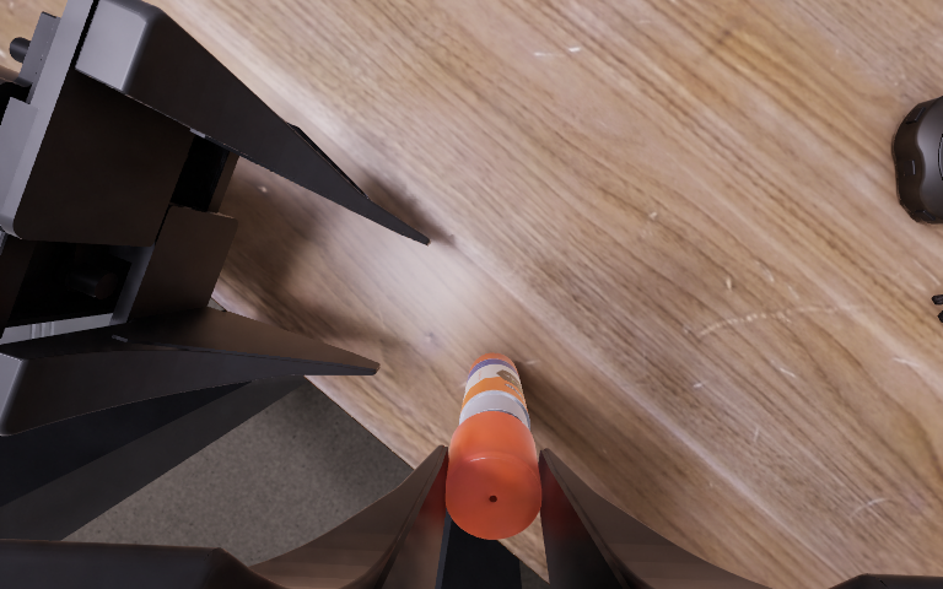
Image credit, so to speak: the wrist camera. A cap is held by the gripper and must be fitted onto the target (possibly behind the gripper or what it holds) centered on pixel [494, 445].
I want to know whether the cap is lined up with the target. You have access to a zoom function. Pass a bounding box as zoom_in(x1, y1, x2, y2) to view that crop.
zoom_in(390, 360, 560, 530)
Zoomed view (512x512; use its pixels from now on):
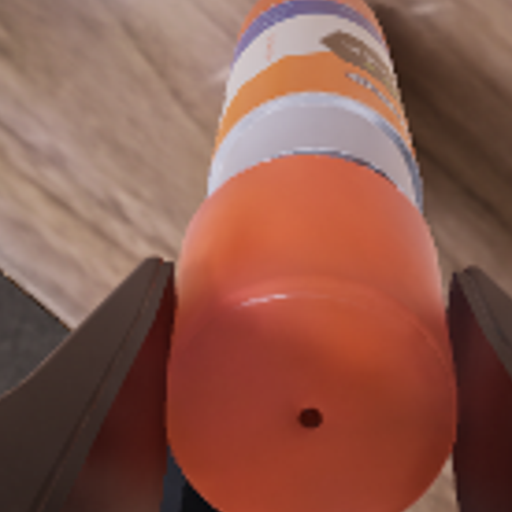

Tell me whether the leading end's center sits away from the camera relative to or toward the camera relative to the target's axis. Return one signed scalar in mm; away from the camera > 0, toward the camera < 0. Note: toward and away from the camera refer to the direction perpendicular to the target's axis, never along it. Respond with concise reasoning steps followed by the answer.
Leading end at (308, 273), target at (315, 256)
Gap along the axis ≈ 9.3 mm
Pushed straight on, it lands at (307, 240)
Its miss has a component of 16.0 px toward the camera
Scale that way ≈ 8.73 px/mm
Offset = 16.0 / 8.73 = 1.8 mm
Answer: -1.8

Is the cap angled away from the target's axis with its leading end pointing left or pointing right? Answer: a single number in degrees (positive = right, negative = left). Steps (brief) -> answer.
Leading end at (308, 273)
20 mm back along its center line: (309, 386)
If it were straight, that would be at (309, 359)
The difference has a component of 0.3 px right
At about 11.0 px/mm, that's 0.3 / 11.0 = 0.0 mm
Its back end leans asin(0.0 / 20) = 0° that way
Answer: 0

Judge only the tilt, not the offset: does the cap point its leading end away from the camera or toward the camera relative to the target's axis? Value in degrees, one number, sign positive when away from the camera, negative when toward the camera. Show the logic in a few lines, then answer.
Leading end at (308, 273)
20 mm back along its center line: (309, 386)
If it were straight, that would be at (309, 359)
The difference has a component of 28.6 px away from the camera
At about 10.61 px/mm, that's 28.6 / 10.61 = 2.7 mm
Its back end leans asin(2.7 / 20) = 8° that way, so its leading end points toward the camera
Answer: -8
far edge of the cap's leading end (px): (310, 388)
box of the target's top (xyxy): [205, 149, 426, 363]
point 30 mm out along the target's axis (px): (318, 382)
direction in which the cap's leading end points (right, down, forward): [0.04, -0.20, 0.98]
